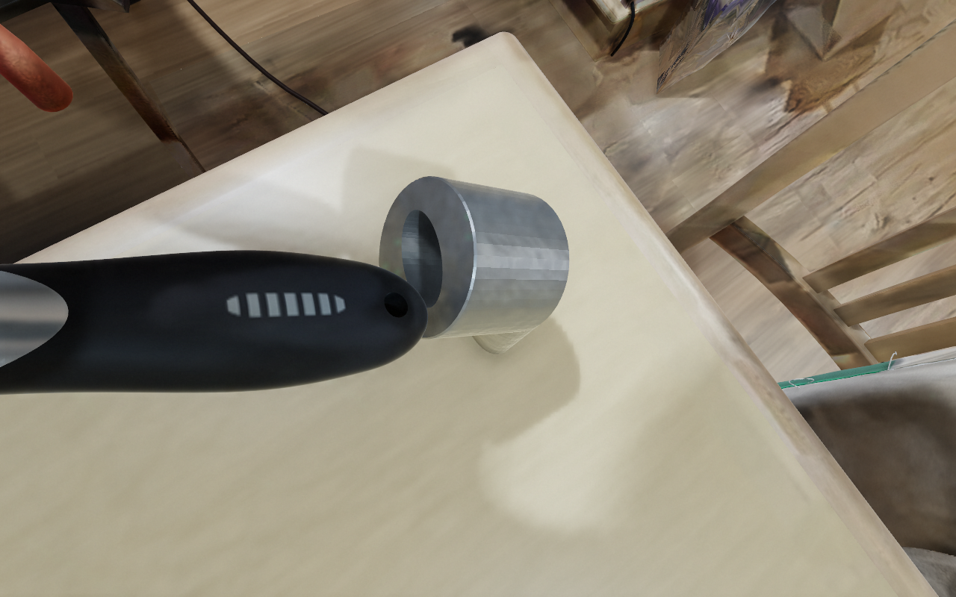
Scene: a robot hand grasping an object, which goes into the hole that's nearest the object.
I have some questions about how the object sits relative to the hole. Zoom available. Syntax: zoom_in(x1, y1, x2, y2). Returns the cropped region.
zoom_in(0, 30, 560, 590)
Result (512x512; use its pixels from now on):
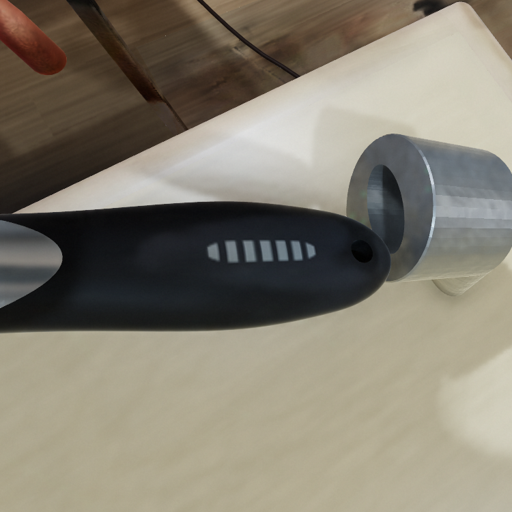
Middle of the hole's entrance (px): (384, 208)
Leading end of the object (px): (388, 258)
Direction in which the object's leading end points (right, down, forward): [0.72, -0.01, 0.70]
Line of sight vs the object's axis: 52°
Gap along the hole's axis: 2.6 mm
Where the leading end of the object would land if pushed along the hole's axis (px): (395, 257)
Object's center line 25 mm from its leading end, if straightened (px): (309, 261)

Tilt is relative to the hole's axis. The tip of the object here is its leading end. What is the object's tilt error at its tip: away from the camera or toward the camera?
The tip is off by 2° away from the camera.

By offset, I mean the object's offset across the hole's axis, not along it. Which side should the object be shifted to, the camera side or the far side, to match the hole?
The far side, 5.3 mm.

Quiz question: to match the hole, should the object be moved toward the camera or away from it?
Away from it

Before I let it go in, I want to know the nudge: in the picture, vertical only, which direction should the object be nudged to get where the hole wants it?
Up

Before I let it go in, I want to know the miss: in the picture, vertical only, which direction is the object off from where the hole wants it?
Down
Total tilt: 2°
